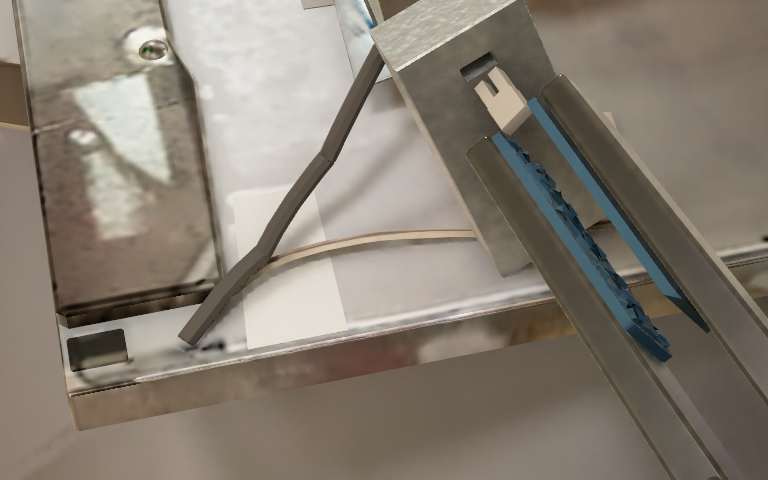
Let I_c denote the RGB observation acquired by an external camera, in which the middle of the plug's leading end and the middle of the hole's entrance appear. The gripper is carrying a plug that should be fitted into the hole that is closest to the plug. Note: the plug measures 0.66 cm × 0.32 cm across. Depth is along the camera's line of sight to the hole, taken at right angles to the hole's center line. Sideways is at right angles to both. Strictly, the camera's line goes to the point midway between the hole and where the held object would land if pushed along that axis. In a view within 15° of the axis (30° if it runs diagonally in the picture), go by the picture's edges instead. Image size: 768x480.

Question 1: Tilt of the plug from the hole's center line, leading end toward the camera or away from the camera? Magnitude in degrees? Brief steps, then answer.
Leading end at x=489, y=80
10 mm back along its center line: x=510, y=111
If it were straight, that would be at x=511, y=111
The difference has a component of 0.6 px toward the camera
At about 3.5 px/mm, that's 0.6 / 3.5 = 0.2 mm
Its back end leans asin(0.2 / 10) = 1° that way, so its leading end points away from the camera
Answer: Away, 1°

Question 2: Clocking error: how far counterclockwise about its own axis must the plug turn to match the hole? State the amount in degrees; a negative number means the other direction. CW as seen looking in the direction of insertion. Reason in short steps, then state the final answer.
Across its leading end, its midline runs from x=478, y=91 to x=500, y=68
Matched to the hole, that would run from x=475, y=88 to x=502, y=71
So it's rolled about 22° counterclockwise
Answer: -22

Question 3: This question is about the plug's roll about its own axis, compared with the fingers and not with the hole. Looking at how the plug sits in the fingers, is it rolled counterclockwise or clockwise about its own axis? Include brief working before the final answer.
Across its leading end, its midline runs from x=478, y=91 to x=500, y=68
Square in the fingers, that would run from x=476, y=90 to x=501, y=69
So it's rolled about 8° counterclockwise
Answer: Counterclockwise

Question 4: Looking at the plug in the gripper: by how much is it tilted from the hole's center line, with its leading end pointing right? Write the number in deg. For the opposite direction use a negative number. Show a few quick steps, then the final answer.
Leading end at x=489, y=80
10 mm back along its center line: x=510, y=111
If it were straight, that would be at x=511, y=111
The difference has a component of 0.3 px left
At about 5.27 px/mm, that's 0.3 / 5.27 = 0.1 mm
Its back end leans asin(0.1 / 10) = 1° that way, so its leading end points right
Answer: 1

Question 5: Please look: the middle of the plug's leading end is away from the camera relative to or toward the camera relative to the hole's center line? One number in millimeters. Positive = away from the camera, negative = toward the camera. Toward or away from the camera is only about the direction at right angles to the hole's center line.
2.6

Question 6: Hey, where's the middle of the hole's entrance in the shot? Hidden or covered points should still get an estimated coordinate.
x=479, y=66

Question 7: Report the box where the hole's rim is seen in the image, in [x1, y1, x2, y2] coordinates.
[459, 49, 499, 83]

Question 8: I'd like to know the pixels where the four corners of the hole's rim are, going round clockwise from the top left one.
x=459, y=69, x=492, y=49, x=499, y=62, x=465, y=83

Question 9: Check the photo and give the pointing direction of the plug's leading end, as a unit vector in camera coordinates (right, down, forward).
[-0.38, -0.64, 0.67]

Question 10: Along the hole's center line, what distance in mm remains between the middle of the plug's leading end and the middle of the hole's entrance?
2.1 mm
